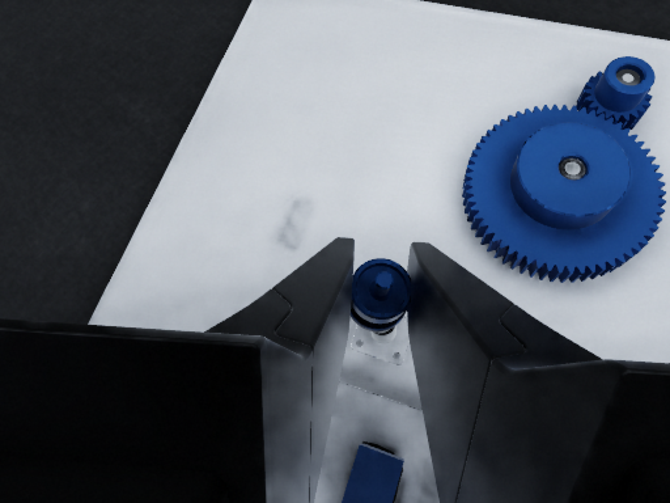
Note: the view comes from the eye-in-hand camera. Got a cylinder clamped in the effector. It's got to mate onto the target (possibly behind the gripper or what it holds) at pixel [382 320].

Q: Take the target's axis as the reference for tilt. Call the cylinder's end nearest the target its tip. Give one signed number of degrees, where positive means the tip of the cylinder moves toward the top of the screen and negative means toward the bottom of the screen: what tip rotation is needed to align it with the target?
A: -3

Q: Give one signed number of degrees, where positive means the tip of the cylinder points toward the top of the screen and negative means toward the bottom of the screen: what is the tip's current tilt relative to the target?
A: 3

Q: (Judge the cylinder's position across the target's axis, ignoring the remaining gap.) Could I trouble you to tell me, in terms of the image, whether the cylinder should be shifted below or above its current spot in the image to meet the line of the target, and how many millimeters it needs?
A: Above, 1.9 mm

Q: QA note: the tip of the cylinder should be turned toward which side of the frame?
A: Right

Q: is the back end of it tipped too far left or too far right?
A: right
